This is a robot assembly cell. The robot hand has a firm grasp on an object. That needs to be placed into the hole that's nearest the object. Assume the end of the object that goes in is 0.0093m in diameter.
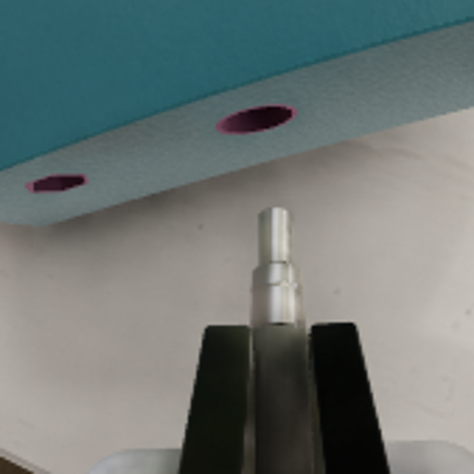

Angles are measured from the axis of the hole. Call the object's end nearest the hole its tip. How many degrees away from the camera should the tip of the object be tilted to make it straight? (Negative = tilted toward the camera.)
-18°

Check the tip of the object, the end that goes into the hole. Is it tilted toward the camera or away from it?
Away from it

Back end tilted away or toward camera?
toward

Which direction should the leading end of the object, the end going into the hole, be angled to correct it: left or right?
left

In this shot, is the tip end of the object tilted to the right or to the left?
It's tilted to the right.

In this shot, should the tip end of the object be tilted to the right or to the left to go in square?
It should be tilted to the left.
